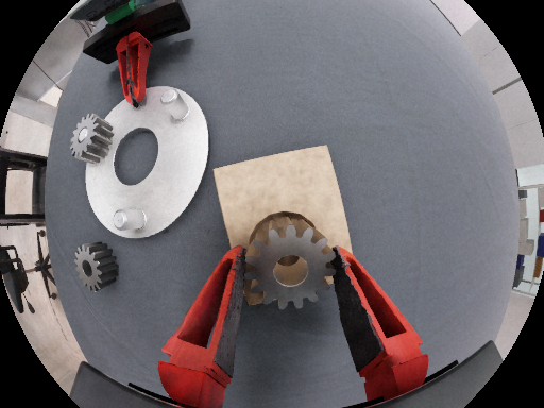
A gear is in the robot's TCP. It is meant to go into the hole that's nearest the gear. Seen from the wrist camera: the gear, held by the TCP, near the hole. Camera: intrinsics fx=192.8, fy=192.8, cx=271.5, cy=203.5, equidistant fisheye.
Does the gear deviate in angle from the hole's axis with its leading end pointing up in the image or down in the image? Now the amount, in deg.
Up, 6°

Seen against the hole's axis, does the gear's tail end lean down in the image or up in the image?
Down

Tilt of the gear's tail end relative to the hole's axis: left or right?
Left

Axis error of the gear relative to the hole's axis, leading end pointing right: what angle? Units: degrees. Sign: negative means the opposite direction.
+4
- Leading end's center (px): (287, 253)
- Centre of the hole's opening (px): (285, 248)
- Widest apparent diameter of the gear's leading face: 74 px
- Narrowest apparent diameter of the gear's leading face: 69 px
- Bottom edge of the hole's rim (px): (285, 283)

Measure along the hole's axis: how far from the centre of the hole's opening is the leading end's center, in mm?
Unclear from nearly end-on: probably 0 to 9 mm. A side view would settle it.
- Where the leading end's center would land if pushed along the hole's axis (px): (286, 252)
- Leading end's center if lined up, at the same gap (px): (286, 249)
